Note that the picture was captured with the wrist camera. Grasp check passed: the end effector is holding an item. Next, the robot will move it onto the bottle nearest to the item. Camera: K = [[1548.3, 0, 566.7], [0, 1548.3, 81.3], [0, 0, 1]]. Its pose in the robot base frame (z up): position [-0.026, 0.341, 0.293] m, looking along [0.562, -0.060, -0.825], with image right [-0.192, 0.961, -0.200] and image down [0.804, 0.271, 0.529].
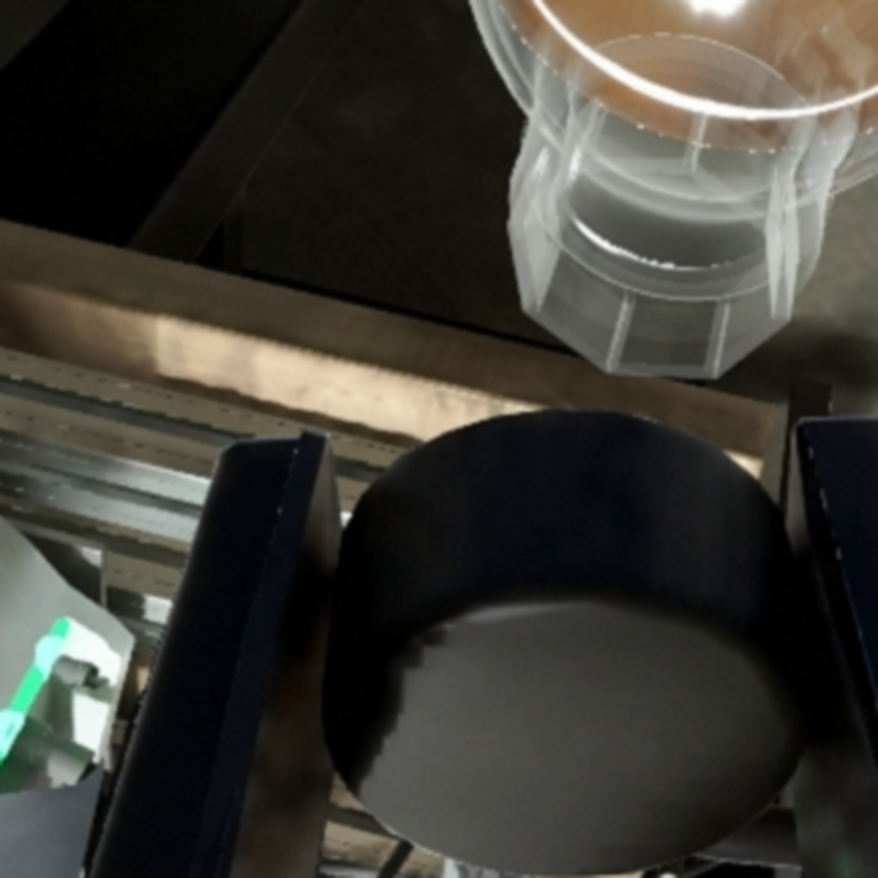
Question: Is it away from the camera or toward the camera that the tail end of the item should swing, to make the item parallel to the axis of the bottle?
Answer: Away
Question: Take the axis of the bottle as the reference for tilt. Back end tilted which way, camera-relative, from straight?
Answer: Toward the camera.
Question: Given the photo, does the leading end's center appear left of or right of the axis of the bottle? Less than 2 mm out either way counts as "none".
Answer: none
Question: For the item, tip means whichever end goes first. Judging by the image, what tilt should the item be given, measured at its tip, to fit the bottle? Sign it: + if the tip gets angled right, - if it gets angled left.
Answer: 11°
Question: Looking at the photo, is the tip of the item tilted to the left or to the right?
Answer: To the left.
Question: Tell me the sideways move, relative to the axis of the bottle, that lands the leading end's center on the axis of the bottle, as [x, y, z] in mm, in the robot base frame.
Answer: [0.3, 0.4, 0.0]
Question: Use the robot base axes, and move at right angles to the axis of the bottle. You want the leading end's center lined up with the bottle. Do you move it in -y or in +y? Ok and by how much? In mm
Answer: +y, 0.4 mm
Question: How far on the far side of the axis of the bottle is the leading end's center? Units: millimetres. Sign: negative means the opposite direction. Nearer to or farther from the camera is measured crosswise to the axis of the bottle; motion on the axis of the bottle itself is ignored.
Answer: -0.3
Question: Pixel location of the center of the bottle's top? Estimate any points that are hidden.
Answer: (646, 272)
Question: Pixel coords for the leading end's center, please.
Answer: (566, 570)
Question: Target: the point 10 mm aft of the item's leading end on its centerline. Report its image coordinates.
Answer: (566, 703)
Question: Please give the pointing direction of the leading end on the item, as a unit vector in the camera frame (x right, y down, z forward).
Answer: [0.00, -0.54, 0.84]
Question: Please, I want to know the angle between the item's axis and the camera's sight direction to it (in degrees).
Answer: 50°
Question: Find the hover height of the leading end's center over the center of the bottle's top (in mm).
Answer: 31.8 mm
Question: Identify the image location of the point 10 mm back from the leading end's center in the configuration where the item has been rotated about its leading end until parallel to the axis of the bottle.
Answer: (533, 700)
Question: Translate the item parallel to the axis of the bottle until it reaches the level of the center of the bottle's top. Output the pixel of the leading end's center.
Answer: (642, 268)
